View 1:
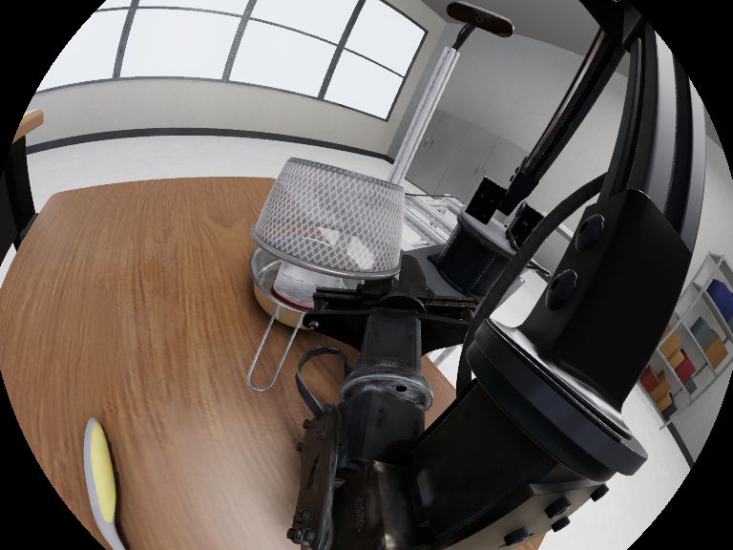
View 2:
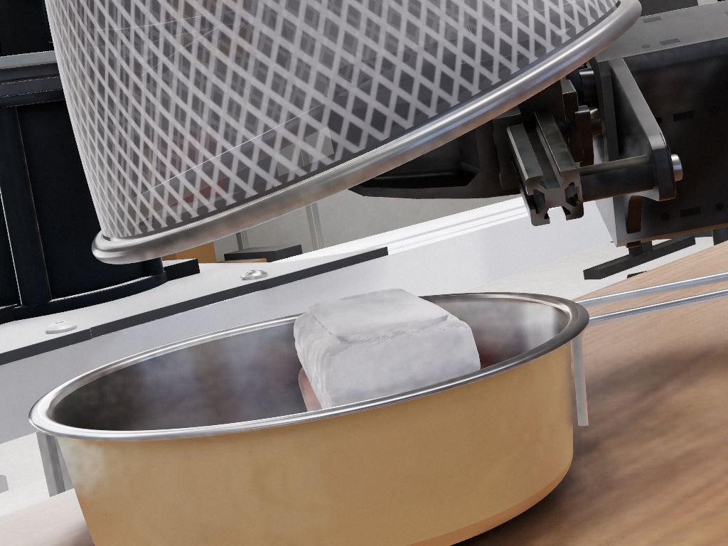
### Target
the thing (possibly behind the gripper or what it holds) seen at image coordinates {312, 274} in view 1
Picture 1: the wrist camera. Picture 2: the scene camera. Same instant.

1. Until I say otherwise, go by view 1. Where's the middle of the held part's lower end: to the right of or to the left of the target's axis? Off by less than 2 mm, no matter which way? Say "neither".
right

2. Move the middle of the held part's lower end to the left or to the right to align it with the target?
left

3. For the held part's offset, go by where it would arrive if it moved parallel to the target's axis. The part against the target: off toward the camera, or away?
toward the camera

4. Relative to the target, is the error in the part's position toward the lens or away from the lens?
Toward the lens

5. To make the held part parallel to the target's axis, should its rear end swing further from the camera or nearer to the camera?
nearer

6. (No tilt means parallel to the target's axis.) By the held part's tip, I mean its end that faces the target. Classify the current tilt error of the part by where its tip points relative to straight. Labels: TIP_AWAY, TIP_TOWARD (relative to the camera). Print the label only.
TIP_TOWARD

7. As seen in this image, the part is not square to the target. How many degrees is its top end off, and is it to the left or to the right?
4 degrees, to the left

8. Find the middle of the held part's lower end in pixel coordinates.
(327, 246)

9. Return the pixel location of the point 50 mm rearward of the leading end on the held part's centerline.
(345, 178)

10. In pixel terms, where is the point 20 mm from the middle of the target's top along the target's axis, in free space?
(318, 254)

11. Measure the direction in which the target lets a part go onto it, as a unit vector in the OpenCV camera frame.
[-0.36, 0.75, 0.56]

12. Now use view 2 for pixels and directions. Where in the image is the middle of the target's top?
(373, 308)

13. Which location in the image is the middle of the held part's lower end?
(364, 138)

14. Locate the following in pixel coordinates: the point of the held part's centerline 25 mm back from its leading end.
(309, 17)

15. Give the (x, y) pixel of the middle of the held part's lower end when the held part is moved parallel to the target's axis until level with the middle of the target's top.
(392, 302)

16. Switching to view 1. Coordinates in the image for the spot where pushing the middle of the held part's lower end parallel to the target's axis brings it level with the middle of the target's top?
(316, 279)

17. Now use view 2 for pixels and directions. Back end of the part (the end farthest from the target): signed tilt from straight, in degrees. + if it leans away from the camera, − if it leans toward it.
-6°

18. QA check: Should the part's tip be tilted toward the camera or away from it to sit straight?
The tip should be tilted 6° toward the camera.
